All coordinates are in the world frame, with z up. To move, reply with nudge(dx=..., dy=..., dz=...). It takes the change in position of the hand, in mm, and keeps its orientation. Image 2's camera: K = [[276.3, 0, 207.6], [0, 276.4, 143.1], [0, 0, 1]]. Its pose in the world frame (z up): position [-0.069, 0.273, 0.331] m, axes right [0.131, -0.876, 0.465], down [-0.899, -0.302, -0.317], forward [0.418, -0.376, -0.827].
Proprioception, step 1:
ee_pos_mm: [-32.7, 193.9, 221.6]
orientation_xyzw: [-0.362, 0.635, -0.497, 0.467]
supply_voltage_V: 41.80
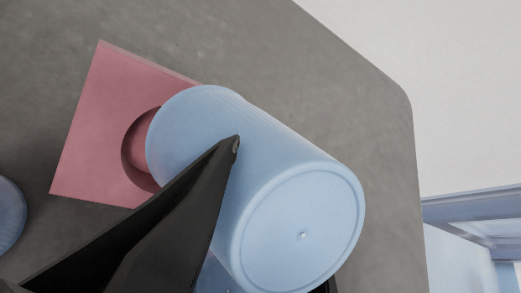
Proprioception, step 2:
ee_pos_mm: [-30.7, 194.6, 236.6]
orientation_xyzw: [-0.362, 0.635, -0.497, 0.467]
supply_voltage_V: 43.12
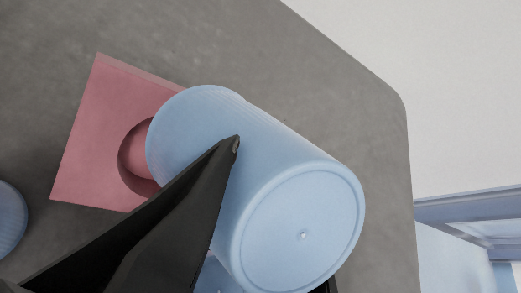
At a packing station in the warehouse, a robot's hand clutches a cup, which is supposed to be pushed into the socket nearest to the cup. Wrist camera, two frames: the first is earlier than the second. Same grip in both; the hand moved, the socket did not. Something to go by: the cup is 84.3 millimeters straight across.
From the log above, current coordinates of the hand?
[-30.7, 194.6, 236.6]
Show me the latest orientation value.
[-0.362, 0.635, -0.497, 0.467]
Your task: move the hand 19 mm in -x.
nudge(dx=-19.0, dy=0.0, dz=0.0)
